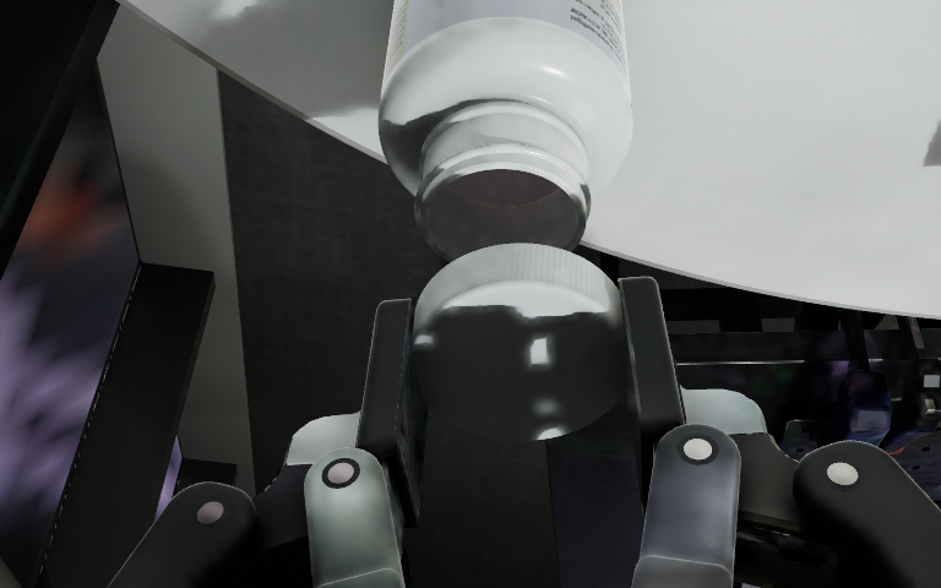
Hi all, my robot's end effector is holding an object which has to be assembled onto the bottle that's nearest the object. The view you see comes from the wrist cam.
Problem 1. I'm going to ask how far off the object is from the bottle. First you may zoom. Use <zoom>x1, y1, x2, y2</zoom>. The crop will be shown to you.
<zoom>370, 60, 750, 440</zoom>
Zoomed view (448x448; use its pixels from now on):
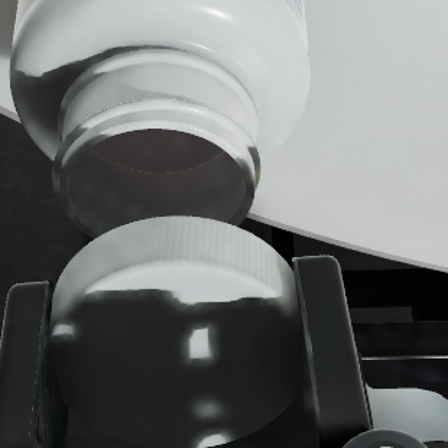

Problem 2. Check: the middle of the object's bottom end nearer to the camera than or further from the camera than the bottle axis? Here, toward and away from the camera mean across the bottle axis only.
Nearer

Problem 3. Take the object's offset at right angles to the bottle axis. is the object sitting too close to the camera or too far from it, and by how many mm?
too close to the camera, 1.2 mm

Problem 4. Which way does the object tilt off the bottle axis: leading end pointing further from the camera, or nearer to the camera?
Further

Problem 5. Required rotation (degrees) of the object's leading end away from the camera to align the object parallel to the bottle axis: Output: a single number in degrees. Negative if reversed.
-12

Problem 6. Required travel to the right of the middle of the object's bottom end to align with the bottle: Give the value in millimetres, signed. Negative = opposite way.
-3.9

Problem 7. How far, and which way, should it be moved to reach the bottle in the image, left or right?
3.9 mm left

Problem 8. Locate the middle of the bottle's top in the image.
(156, 193)

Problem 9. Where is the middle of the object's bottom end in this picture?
(177, 315)

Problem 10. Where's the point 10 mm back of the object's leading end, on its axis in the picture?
(177, 359)

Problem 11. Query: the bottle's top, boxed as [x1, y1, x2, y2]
[59, 123, 255, 255]

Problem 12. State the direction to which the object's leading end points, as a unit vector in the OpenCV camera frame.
[0.04, -0.64, 0.76]

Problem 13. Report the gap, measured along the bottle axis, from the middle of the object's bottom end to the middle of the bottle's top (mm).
27.4

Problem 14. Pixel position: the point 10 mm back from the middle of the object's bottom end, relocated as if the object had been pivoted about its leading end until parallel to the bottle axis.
(176, 368)

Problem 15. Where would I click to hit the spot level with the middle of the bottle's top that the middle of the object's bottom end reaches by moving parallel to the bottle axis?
(178, 189)

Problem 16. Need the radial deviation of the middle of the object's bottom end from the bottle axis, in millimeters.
4.0
